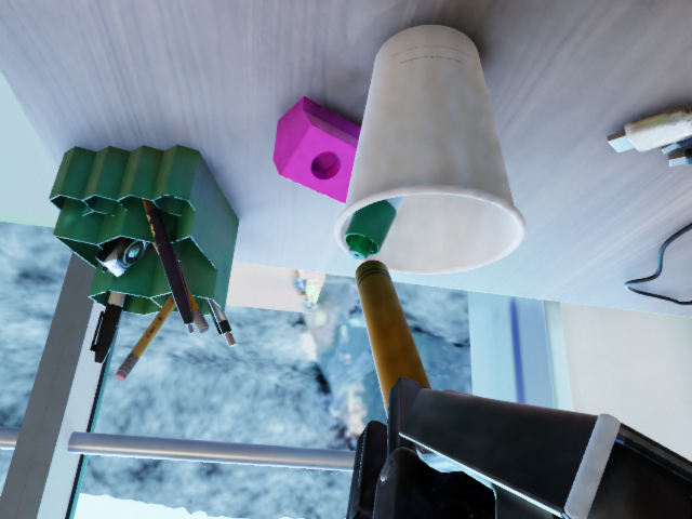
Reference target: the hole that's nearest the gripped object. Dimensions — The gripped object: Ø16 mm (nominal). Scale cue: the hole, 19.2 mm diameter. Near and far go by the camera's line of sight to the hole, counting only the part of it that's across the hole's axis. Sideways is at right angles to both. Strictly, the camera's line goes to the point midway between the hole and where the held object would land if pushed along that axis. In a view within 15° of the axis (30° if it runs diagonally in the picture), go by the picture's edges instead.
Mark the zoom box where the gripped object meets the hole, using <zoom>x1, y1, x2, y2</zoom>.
<zoom>230, 80, 530, 380</zoom>
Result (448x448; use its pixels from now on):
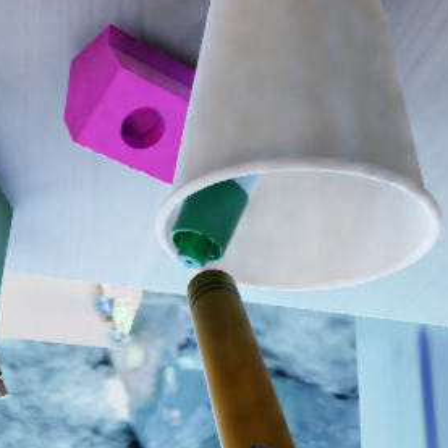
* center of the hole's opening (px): [143, 128]
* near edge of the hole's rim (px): [133, 110]
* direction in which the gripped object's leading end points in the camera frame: [-0.09, -0.44, 0.90]
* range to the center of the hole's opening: 32.6 cm
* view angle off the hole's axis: 32 degrees
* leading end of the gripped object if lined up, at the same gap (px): [231, 281]
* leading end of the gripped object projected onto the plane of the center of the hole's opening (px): [127, 135]
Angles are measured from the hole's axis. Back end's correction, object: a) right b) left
a
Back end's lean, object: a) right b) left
b
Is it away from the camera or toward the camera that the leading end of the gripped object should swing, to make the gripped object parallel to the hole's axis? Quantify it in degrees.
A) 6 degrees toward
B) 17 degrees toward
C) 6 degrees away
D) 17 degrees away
B
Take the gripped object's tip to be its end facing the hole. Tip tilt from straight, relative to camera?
17° away from the camera.
